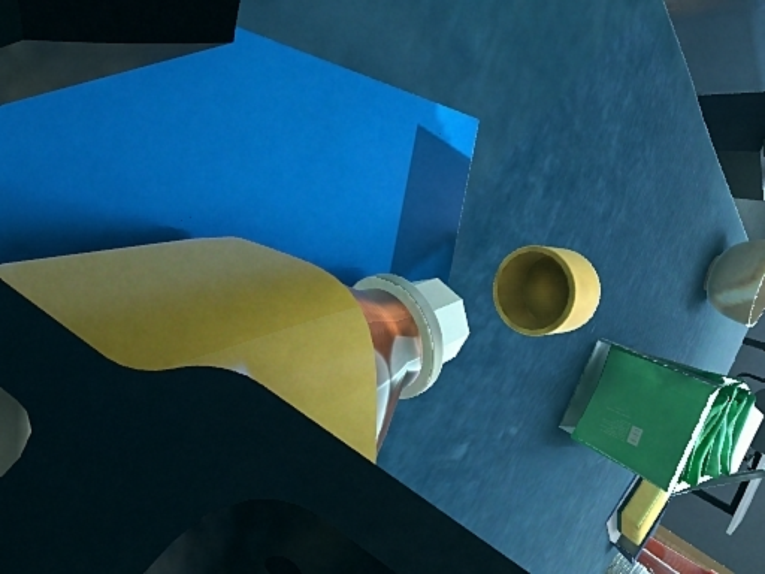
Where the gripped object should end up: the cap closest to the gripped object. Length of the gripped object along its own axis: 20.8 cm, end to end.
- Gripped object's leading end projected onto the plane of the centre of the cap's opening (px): (507, 313)
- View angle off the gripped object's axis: 43 degrees
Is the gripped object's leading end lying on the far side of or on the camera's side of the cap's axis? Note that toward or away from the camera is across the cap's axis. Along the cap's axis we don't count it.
Far side
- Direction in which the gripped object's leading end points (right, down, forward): [0.71, -0.22, 0.67]
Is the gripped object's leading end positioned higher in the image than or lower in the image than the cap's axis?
Lower
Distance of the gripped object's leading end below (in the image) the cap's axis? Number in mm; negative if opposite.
+7.2
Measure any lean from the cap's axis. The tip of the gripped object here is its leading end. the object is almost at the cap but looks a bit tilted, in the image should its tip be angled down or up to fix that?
its tip should be angled down.
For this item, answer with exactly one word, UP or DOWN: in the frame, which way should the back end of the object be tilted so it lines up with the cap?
UP
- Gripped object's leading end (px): (433, 318)
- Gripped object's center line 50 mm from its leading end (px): (284, 382)
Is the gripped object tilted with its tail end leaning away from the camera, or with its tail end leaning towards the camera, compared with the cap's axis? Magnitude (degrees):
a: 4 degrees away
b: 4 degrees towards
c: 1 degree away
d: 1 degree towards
b
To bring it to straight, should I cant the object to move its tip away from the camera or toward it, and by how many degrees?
Tip toward the camera, 4°
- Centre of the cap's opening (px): (530, 290)
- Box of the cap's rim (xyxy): [497, 251, 569, 330]
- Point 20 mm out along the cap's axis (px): (494, 291)
